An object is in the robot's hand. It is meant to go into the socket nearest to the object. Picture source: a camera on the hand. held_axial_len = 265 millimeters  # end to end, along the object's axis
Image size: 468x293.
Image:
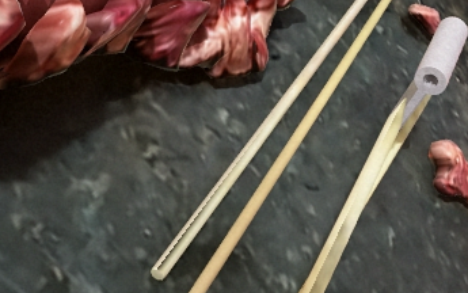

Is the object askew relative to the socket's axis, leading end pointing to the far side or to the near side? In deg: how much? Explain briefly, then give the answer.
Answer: Leading end at x=405, y=98
50 mm back along its center line: x=364, y=184
If it were straight, that would be at x=359, y=193
The difference has a component of 9.9 px to the near side
At about 2.63 px/mm, that's 9.9 / 2.63 = 3.8 mm
Its back end leans asin(3.8 / 50) = 4° that way, so its leading end points to the far side
=> far side, 4°

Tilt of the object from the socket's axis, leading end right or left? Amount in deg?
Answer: 0°

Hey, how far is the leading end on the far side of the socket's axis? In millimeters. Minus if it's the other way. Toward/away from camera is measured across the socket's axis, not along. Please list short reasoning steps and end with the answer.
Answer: Leading end at x=405, y=98, socket at x=430, y=81
Gap along the axis ≈ 18.0 mm
Pushed straight in, it lands at x=418, y=70
Its miss has a component of 4.5 px to the near side
Scale that way ≈ 2.39 px/mm
Offset = 4.5 / 2.39 = 1.9 mm
=> -1.9
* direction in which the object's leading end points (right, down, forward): [0.30, -0.47, 0.83]
